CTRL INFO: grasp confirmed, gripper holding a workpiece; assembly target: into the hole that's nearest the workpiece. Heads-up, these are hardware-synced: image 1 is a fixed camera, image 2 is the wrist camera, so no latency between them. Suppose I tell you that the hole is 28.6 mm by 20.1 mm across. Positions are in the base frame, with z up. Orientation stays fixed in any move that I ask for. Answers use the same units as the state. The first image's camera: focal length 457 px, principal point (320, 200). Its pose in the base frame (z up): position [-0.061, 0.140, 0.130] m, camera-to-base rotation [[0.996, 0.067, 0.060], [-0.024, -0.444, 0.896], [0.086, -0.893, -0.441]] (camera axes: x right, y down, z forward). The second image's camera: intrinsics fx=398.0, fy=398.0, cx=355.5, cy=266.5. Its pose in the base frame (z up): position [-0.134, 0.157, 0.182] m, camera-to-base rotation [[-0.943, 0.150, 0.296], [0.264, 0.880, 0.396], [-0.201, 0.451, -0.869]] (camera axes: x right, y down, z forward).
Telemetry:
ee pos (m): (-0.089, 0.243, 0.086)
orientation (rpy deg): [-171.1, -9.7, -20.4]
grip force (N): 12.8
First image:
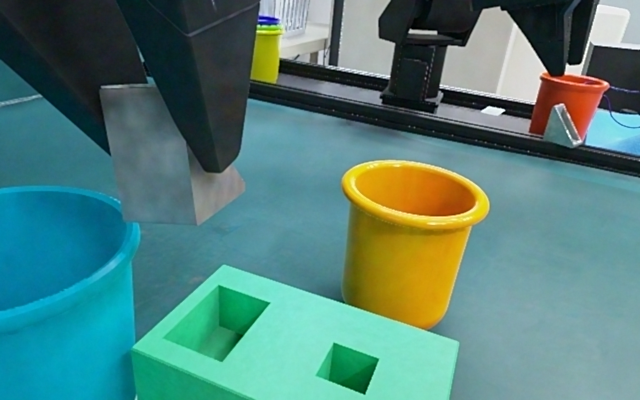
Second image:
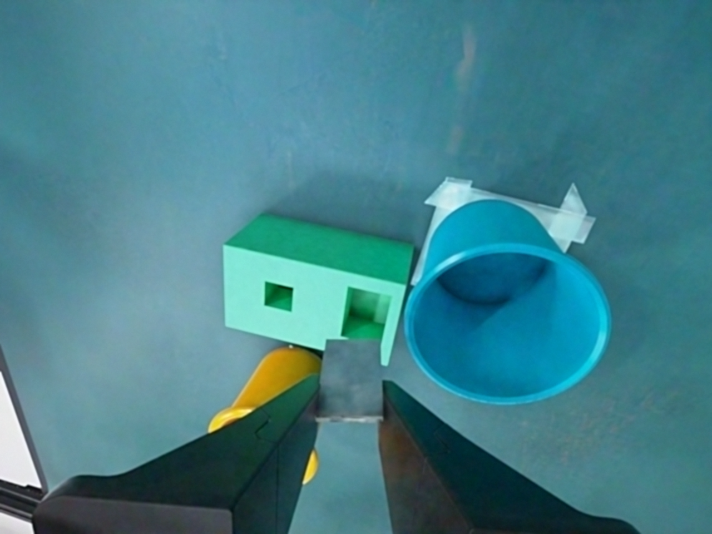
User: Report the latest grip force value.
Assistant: 12.8 N
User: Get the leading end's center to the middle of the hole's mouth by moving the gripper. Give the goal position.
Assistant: (-0.083, 0.250, 0.044)
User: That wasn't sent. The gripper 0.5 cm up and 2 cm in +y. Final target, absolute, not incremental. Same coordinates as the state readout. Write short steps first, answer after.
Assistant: Now at (-0.089, 0.243, 0.086)
Move by (0.000, 0.020, 0.005)
x: -0.089 + 0.000 = -0.089
y: 0.243 + 0.020 = 0.263
z: 0.086 + 0.005 = 0.091
=> (-0.089, 0.263, 0.091)
